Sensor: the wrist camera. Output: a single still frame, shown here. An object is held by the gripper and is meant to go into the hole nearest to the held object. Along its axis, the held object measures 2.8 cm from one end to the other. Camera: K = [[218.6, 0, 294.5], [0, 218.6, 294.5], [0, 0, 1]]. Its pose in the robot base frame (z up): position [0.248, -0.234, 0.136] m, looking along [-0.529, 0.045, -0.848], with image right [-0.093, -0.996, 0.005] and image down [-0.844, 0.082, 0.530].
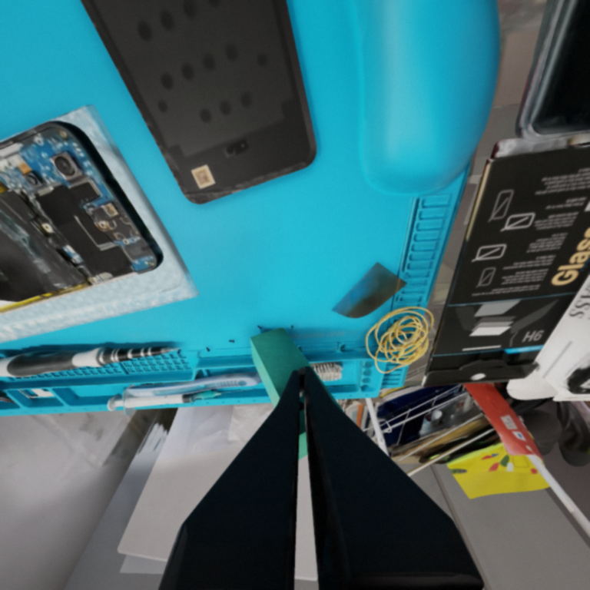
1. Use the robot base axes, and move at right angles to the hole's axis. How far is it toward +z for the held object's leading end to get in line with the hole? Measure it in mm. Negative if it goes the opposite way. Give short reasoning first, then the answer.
Move to the right ≈ -0.2 mm, along [-0.10, -0.99, 0.05]
Move away from the viewer ≈ -2.6 mm, along [-0.01, -0.05, -1.00]
z: -0.2 × 0.05 + -2.6 × -1.0 = 2.6 mm
Answer: 2.6
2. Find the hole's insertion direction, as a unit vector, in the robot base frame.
[-1.00, 0.10, 0.00]
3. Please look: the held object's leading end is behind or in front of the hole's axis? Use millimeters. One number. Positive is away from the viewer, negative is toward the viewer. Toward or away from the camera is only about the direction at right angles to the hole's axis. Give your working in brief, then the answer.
Leading end at (300, 396), hole at (300, 406)
Gap along the axis ≈ 5.1 mm
Pushed straight in, it lands at (300, 401)
Its miss has a component of 4.4 px away from the viewer
Scale that way ≈ 1.71 px/mm
Offset = 4.4 / 1.71 = 2.6 mm
Answer: 2.6
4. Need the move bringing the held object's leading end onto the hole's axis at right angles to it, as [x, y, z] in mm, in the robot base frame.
[0.0, 0.4, 2.5]
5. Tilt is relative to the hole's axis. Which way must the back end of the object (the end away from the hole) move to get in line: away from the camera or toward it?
Away from the camera
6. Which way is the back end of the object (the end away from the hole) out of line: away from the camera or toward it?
Toward it
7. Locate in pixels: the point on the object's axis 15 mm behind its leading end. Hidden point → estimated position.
(301, 383)
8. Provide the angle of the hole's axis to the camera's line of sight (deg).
31
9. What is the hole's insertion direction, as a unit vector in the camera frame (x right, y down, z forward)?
[0.00, 0.85, 0.53]
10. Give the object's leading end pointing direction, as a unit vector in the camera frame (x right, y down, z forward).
[-0.01, 0.74, 0.67]
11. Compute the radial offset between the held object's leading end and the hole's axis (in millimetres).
2.6
